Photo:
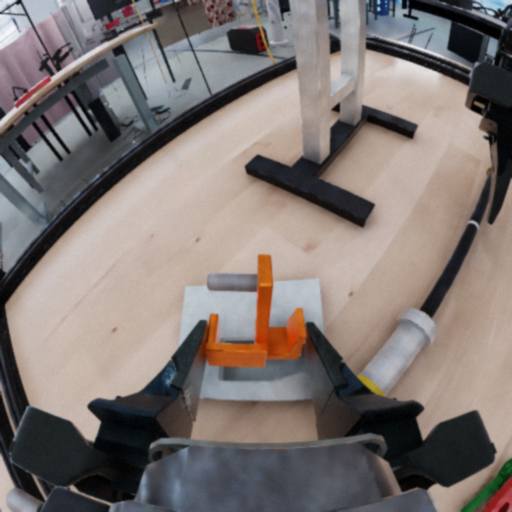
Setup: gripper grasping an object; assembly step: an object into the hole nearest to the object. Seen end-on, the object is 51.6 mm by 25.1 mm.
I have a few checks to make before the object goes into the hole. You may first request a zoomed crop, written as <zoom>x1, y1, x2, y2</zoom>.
<zoom>150, 240, 330, 420</zoom>
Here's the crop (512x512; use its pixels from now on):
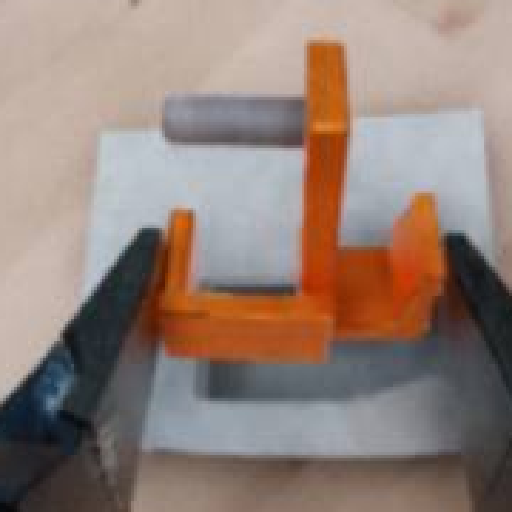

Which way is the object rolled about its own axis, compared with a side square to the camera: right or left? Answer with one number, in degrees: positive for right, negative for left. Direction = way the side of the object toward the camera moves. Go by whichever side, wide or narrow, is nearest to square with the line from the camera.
2

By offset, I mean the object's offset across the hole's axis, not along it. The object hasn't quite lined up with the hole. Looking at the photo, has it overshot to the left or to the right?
It has overshot to the left.

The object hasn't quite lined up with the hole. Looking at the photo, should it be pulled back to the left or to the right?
It should be pulled back to the right.

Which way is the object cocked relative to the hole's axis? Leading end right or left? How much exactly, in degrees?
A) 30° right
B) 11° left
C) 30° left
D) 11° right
B

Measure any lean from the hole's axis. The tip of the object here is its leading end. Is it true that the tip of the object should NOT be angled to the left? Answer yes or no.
yes

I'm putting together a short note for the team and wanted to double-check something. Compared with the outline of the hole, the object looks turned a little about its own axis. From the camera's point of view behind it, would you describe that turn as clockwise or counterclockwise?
Counterclockwise

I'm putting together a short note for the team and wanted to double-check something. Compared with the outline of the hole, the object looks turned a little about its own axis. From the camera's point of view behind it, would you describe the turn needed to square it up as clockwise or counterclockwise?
Clockwise

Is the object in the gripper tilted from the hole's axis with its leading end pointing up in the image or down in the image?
down

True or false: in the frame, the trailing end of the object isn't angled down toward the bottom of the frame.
True

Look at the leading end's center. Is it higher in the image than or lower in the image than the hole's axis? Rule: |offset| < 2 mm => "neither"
higher

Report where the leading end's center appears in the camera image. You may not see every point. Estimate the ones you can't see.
(297, 309)

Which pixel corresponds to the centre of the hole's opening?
(318, 337)

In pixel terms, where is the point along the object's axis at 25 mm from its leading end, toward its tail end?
(301, 238)

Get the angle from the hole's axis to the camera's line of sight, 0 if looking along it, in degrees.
11

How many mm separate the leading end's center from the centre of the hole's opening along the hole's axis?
Can't tell exactly from nearly end-on: about 0 to 13 mm. A side view would settle it.

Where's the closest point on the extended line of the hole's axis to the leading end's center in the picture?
(311, 331)

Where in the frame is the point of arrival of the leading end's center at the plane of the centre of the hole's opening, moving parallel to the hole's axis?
(305, 317)
